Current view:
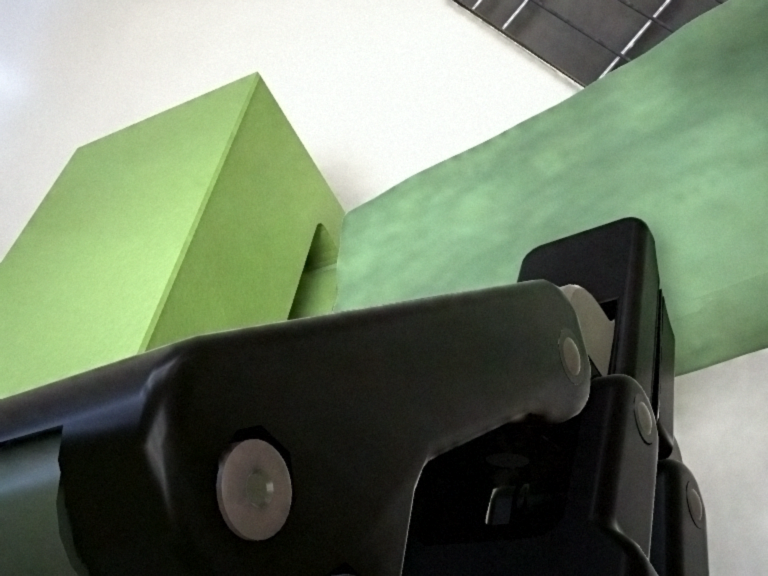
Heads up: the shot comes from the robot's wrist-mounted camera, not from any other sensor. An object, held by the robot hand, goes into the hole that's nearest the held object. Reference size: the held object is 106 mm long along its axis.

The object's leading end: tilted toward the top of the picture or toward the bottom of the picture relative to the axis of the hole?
down
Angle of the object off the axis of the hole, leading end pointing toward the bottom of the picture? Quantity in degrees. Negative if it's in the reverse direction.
+9
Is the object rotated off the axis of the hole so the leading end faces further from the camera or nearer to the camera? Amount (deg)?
further, 1°
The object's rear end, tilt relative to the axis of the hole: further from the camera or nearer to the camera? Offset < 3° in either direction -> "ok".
ok
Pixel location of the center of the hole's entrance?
(302, 344)
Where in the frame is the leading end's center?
(335, 334)
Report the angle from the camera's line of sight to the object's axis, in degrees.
64°
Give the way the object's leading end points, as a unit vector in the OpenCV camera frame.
[-0.83, 0.42, 0.37]
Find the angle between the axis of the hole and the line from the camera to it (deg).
63°
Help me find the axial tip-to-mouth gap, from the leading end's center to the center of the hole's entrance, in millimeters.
8 mm
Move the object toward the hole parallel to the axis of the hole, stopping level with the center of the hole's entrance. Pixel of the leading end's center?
(302, 343)
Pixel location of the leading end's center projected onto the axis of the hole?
(335, 335)
